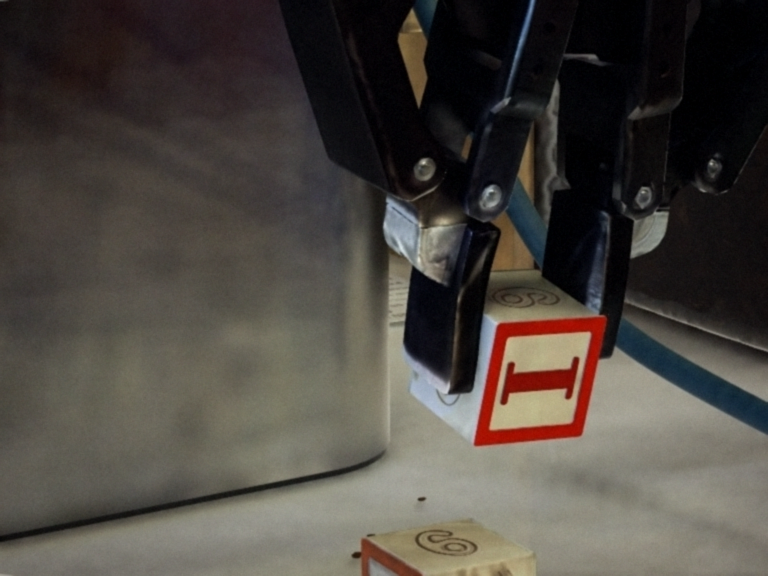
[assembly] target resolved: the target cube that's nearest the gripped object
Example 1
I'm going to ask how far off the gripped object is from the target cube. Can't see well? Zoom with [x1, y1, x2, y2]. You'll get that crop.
[260, 166, 670, 576]
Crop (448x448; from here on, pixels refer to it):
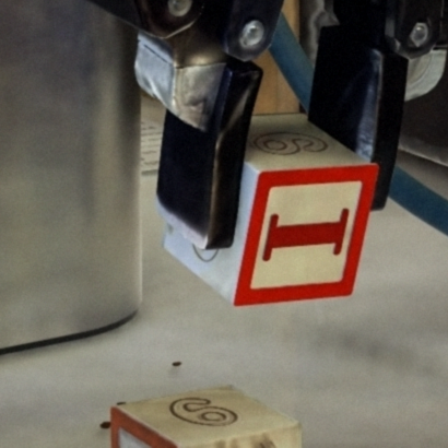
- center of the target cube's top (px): (205, 413)
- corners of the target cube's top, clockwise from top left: (109, 404), (230, 383), (303, 423), (177, 447)
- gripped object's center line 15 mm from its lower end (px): (267, 205)
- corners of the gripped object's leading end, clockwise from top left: (159, 246), (276, 238), (353, 296), (233, 307)
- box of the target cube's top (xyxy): [109, 383, 303, 447]
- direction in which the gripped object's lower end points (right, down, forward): [-0.15, 0.93, 0.33]
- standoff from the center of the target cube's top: 33 mm
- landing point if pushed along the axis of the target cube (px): (254, 421)
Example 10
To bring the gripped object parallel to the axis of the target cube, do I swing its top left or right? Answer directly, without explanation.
left
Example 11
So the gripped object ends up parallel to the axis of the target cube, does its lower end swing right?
yes
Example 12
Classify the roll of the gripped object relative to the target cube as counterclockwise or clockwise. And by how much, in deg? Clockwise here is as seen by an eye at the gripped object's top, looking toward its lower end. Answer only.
1° counterclockwise
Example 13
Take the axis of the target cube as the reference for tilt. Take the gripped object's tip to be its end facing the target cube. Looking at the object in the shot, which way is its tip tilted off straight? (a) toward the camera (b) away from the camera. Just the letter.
b
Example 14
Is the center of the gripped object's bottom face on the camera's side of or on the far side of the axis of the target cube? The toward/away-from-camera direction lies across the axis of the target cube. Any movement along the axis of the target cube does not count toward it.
camera's side
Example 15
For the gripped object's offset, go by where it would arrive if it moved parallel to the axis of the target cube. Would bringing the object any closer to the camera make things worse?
Yes
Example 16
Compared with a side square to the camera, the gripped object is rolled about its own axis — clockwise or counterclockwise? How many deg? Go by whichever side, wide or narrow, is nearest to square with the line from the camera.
35° counterclockwise
